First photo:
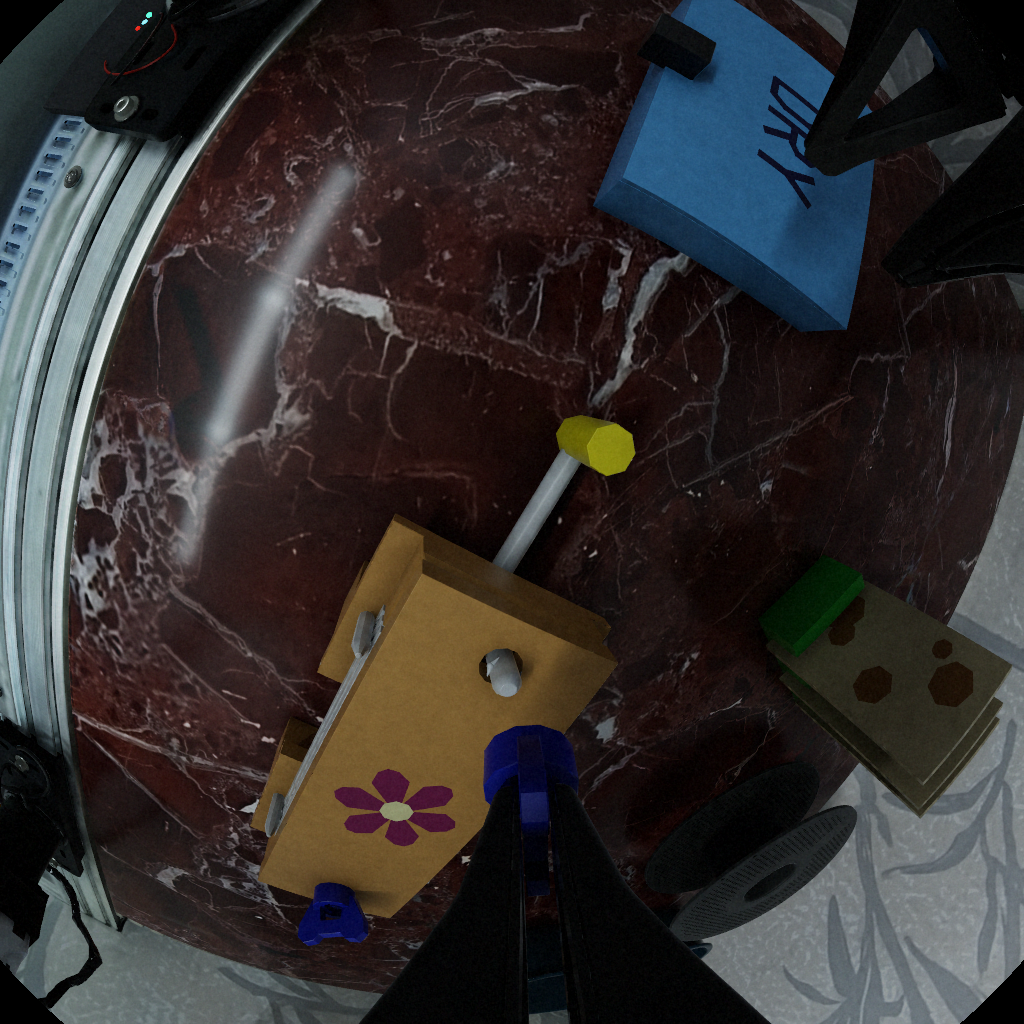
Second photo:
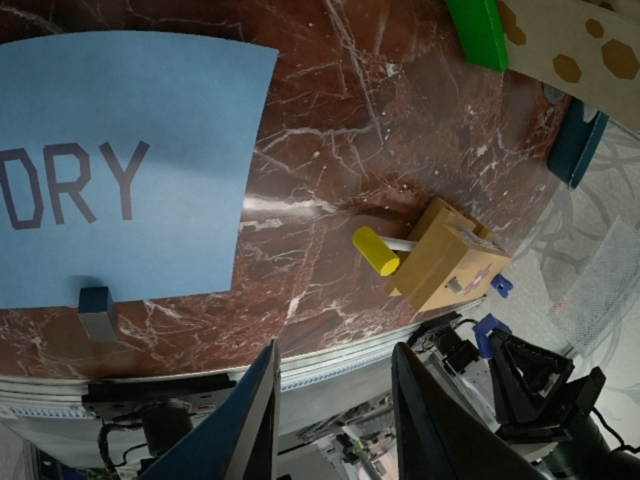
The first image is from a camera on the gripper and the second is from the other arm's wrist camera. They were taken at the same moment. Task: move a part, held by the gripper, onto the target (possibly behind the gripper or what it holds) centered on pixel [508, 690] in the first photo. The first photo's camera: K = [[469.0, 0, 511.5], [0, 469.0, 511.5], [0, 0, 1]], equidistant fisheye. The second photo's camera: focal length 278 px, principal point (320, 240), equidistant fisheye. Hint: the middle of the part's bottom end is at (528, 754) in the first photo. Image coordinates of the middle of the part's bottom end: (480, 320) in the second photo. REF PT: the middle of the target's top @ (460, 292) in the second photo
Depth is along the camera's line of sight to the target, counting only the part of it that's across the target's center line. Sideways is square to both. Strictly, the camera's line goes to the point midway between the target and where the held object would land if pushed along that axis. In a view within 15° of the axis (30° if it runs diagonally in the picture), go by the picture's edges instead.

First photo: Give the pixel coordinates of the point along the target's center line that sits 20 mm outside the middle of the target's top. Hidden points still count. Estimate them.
(521, 733)
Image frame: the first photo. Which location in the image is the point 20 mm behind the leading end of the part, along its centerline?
(533, 818)
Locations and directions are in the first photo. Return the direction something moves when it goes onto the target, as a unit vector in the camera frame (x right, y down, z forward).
[-0.17, -0.27, 0.95]
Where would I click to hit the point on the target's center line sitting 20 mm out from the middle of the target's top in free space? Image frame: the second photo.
(474, 308)
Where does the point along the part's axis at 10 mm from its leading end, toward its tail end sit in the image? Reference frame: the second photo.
(487, 329)
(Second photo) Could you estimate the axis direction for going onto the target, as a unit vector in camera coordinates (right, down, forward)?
[-0.46, -0.61, 0.65]
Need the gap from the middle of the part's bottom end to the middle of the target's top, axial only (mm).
32
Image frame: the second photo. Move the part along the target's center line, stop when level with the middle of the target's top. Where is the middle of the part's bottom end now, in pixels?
(457, 294)
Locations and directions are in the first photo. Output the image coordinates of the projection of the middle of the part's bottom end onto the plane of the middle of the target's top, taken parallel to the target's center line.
(507, 680)
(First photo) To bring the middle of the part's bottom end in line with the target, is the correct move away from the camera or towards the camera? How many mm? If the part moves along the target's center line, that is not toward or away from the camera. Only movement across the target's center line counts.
4 mm away
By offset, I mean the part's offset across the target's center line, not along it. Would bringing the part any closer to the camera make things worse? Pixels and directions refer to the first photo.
Yes
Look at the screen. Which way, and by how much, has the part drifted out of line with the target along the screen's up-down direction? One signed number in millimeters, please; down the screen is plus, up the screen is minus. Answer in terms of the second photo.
+3 mm
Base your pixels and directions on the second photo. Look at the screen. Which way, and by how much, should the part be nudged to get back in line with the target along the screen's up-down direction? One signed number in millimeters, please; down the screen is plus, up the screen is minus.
-3 mm
